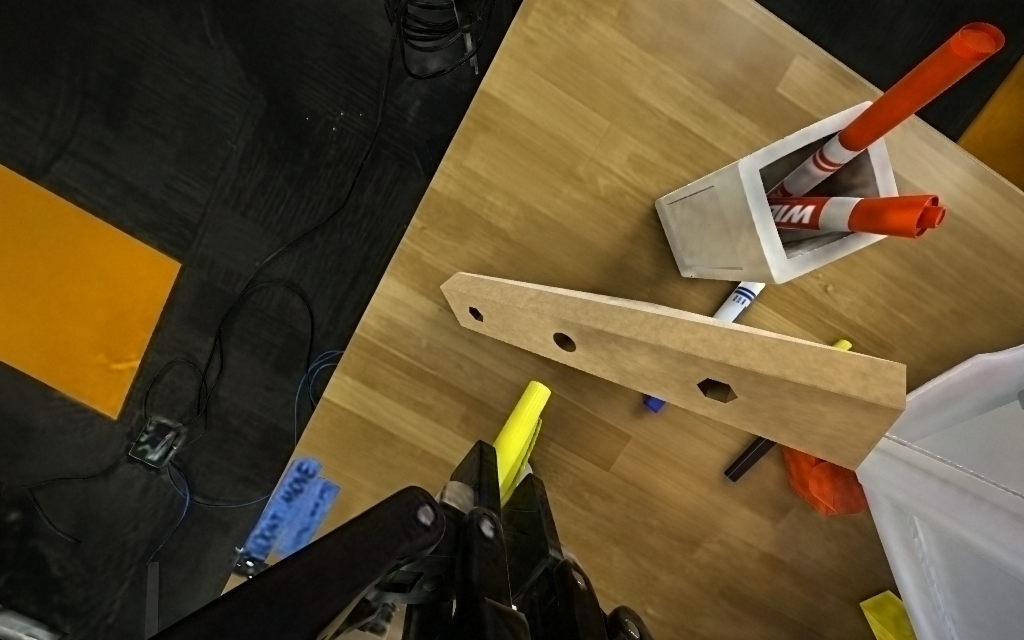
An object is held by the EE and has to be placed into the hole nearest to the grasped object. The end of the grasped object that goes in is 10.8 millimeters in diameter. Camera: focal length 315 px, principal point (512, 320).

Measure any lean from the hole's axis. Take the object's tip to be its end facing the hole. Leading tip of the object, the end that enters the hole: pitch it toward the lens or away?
Away
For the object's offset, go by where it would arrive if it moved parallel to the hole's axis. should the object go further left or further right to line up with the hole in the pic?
further left
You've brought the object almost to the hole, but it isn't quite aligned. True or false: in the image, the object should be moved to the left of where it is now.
True
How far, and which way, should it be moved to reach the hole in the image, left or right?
4.1 mm left
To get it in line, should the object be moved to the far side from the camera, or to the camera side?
To the far side from the camera, 6.5 mm.
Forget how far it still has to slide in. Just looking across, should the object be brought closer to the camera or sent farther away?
farther away
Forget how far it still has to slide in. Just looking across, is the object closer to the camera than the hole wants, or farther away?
closer
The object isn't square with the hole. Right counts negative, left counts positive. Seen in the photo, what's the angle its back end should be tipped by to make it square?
8°
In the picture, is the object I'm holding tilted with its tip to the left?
Yes
